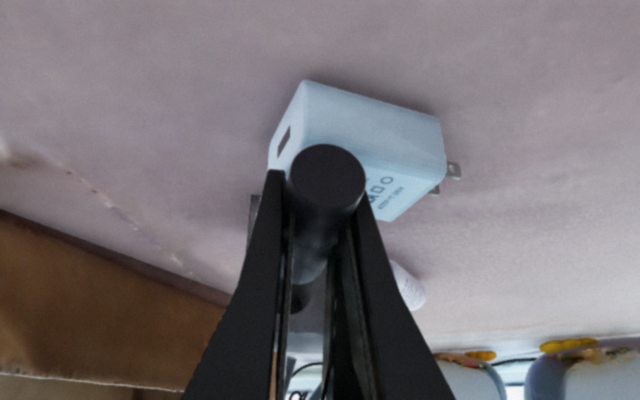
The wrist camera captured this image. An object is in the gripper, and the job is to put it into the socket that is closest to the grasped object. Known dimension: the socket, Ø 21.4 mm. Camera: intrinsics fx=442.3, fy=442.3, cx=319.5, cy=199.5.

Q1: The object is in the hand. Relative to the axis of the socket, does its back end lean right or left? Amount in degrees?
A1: 0.5 deg right

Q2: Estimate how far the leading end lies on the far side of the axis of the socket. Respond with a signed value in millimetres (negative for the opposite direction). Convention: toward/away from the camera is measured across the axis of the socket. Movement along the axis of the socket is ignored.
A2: -1.7

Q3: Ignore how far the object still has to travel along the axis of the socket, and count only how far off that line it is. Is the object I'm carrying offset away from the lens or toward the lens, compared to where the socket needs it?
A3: It's offset toward the lens.
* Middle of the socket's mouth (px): (286, 287)
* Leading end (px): (297, 258)
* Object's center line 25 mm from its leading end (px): (310, 224)
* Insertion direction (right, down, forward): [-0.18, 0.48, 0.86]
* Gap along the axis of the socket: 34.7 mm
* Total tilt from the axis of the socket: 0.7 deg
